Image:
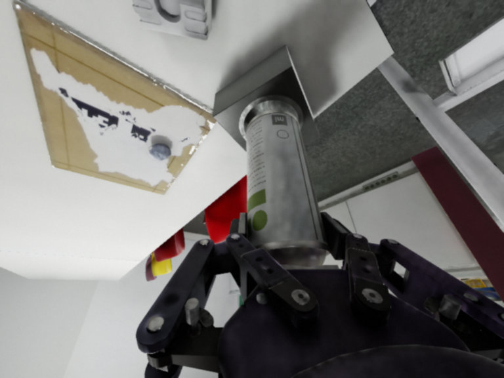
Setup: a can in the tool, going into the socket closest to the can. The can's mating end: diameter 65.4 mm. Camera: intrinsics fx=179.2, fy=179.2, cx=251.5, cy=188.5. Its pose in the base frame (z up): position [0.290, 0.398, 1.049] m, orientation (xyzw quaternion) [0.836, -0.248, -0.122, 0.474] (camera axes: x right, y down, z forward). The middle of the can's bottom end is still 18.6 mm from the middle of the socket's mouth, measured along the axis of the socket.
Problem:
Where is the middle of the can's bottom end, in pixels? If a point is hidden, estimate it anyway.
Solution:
[272, 133]
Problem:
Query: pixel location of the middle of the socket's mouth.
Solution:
[270, 125]
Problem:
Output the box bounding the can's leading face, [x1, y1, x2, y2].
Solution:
[245, 109, 300, 152]
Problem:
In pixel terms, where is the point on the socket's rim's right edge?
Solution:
[298, 120]
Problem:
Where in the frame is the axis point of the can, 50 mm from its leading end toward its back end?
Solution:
[276, 166]
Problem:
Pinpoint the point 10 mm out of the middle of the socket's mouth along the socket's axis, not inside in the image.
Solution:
[271, 131]
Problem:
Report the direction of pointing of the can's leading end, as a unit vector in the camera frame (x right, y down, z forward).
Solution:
[-0.02, -0.85, 0.52]
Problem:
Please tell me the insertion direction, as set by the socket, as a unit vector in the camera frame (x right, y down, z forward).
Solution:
[-0.03, -0.85, 0.52]
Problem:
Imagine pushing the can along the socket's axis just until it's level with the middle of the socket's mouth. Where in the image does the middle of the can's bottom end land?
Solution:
[271, 123]
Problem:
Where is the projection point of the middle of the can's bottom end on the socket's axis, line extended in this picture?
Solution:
[272, 135]
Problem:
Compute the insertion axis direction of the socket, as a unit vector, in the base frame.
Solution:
[0.00, 0.00, -1.00]
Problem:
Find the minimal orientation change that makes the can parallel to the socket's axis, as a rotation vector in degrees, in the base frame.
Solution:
[0, 0, 0]
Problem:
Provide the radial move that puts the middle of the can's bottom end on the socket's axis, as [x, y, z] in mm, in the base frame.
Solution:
[-2.0, -2.8, 0.0]
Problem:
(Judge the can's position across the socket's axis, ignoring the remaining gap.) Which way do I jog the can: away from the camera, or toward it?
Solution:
away
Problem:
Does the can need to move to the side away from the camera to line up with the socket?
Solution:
Yes
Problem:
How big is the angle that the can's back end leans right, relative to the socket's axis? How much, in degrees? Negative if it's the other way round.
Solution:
-0.5
